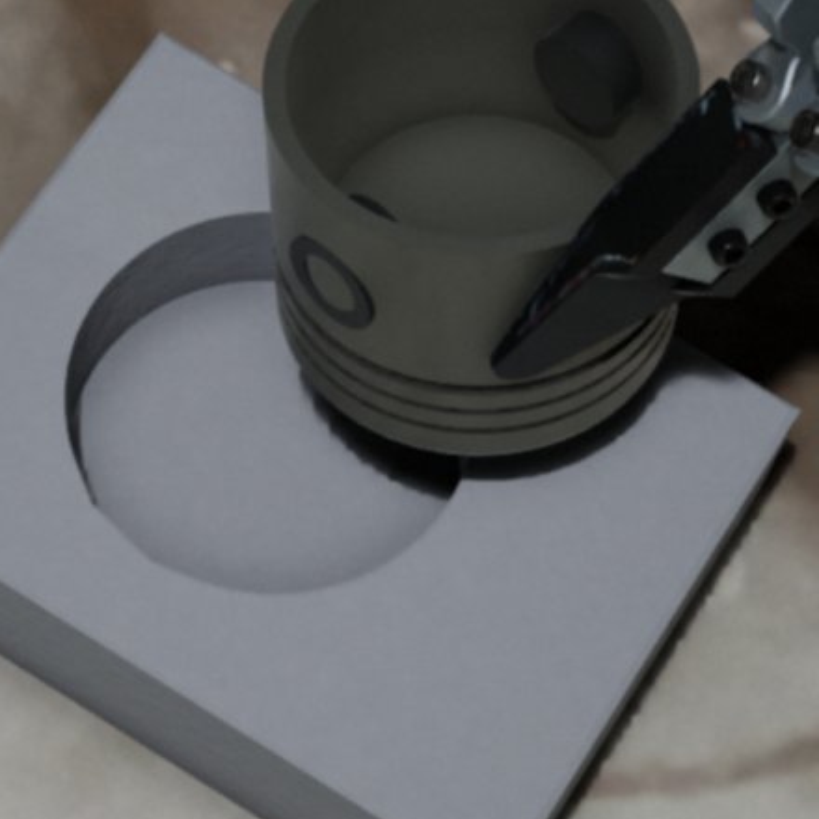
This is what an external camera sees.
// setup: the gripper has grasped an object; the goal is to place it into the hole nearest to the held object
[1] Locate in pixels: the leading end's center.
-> (476, 290)
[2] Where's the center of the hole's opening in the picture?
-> (271, 398)
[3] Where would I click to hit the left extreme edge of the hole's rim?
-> (64, 359)
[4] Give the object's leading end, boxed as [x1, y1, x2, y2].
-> [277, 134, 677, 458]
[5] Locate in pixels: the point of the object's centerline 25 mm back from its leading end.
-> (478, 190)
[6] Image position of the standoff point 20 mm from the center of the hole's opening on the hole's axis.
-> (277, 348)
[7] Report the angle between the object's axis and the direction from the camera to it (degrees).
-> 36
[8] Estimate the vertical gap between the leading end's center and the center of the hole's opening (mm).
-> 18.3
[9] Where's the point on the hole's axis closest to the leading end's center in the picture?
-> (276, 352)
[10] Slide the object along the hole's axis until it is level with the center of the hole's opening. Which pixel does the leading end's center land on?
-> (464, 337)
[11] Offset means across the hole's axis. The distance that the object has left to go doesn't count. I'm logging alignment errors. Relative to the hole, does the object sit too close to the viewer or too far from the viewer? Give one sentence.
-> It sits too far from the viewer.
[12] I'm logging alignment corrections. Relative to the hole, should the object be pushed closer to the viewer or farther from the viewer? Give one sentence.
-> It should be pushed closer to the viewer.
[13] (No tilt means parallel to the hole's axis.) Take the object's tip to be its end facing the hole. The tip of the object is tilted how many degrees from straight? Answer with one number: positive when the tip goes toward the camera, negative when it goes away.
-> +11°
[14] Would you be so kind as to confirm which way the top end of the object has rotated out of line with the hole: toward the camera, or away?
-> Away
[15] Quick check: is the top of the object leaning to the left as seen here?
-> Yes.
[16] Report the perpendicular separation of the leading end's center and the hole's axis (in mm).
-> 32.5
